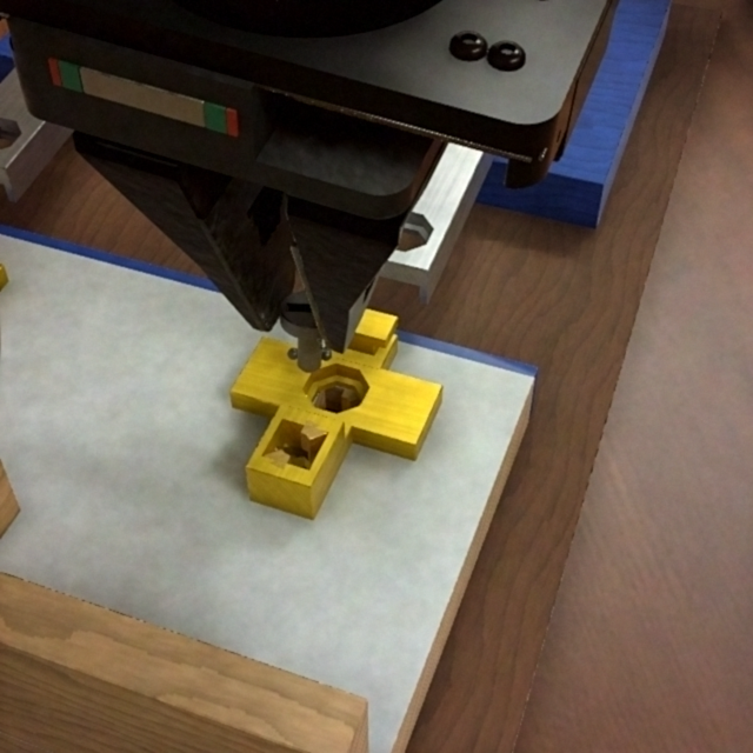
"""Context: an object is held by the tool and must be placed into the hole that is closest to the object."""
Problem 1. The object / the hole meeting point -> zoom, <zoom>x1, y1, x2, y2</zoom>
<zoom>230, 250, 440, 460</zoom>
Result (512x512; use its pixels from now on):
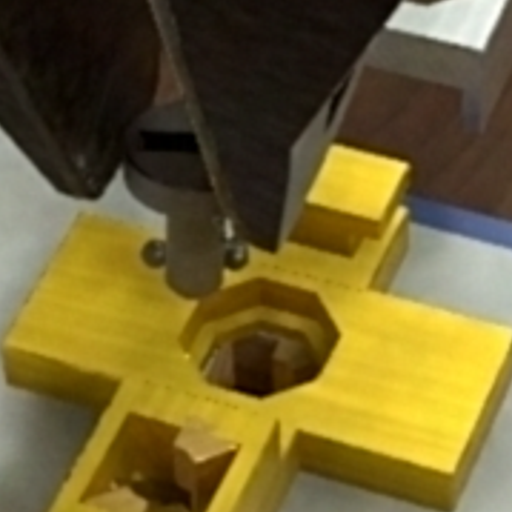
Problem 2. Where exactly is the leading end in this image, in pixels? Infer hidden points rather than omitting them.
(193, 289)
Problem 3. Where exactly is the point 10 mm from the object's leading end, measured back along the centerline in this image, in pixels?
(196, 210)
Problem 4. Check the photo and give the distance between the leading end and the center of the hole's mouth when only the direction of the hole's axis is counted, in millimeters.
3.5
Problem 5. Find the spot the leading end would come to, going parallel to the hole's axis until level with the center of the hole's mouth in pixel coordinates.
(195, 312)
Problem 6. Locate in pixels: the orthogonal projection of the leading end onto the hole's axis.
(258, 314)
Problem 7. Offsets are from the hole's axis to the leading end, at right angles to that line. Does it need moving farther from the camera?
No.
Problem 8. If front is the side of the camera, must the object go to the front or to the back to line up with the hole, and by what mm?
To the front, 3.8 mm.
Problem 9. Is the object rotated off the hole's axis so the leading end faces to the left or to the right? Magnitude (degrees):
4° left
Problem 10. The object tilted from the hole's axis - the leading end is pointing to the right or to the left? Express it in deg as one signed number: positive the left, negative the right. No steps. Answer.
4
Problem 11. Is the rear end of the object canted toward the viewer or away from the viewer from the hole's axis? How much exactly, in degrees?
7° away
